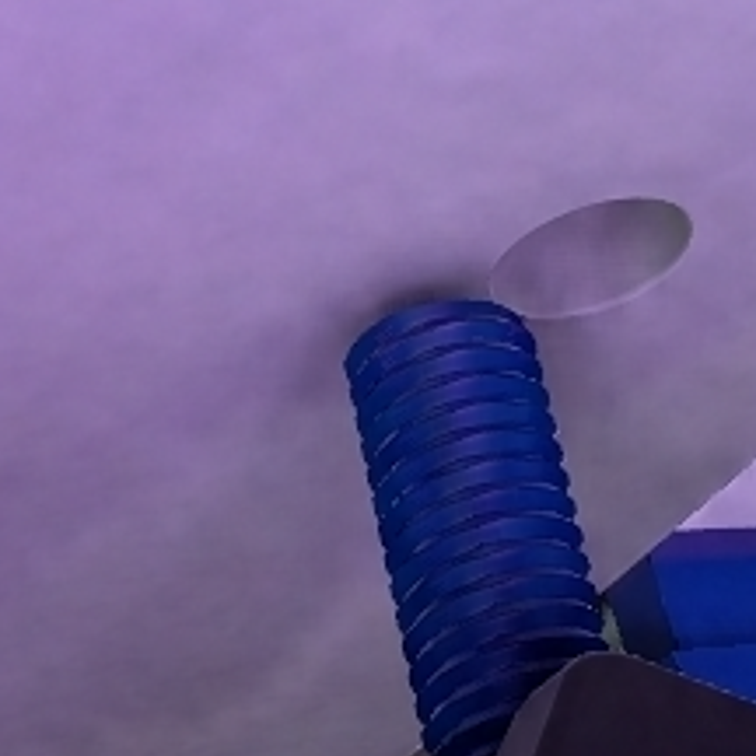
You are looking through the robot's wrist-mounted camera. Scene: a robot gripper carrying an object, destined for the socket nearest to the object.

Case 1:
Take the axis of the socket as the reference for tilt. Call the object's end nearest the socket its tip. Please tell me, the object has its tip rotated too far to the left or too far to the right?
Too far to the right.
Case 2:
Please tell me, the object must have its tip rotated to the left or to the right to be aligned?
To the left.
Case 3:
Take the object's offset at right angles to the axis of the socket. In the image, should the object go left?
No
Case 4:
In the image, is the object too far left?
Yes
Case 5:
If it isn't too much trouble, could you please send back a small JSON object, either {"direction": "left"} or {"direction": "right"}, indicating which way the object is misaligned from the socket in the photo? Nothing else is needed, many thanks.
{"direction": "left"}
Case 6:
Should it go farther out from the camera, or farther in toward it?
Farther out from the camera, 2.1 mm.
